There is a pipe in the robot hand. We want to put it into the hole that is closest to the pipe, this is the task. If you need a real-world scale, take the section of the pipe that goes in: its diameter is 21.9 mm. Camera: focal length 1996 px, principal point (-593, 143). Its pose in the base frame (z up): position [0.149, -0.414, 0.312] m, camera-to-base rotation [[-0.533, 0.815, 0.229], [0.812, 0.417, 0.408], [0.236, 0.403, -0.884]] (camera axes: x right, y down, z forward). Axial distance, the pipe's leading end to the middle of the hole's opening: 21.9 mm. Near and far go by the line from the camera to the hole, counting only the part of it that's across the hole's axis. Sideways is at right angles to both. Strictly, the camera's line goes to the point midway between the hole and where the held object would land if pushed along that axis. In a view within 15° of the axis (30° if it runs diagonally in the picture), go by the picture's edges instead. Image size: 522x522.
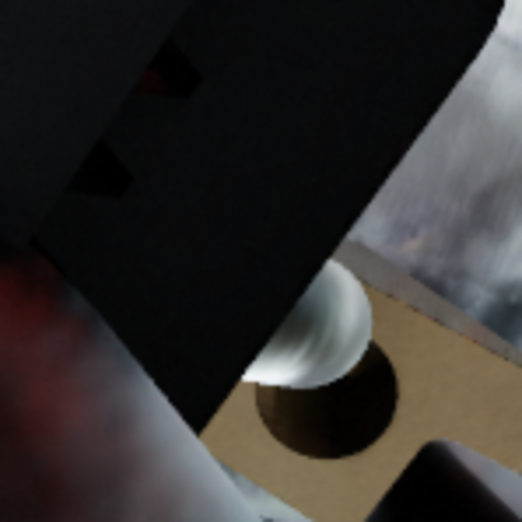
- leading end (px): (299, 320)
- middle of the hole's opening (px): (324, 390)
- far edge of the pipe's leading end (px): (235, 290)
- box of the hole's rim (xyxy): [254, 323, 397, 459]
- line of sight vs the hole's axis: 20°
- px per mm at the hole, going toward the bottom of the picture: 6.0
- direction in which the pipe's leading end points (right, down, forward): [0.64, 0.14, 0.76]
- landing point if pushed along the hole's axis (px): (346, 343)

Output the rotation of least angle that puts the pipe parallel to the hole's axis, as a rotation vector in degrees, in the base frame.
[6, -1, -3]

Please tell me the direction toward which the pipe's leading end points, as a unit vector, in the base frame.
[-0.05, 0.89, -0.46]

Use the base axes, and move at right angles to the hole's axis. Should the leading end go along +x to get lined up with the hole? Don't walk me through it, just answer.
yes

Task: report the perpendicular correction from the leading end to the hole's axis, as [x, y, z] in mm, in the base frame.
[8.5, 0.8, 1.9]

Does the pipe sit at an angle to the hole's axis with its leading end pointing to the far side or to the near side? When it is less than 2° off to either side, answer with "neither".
far side

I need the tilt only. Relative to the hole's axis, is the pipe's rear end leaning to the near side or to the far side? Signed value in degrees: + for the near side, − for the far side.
5

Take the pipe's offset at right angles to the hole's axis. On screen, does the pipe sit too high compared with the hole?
Yes

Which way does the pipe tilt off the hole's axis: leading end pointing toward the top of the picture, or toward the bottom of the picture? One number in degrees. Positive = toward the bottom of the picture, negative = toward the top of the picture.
-4
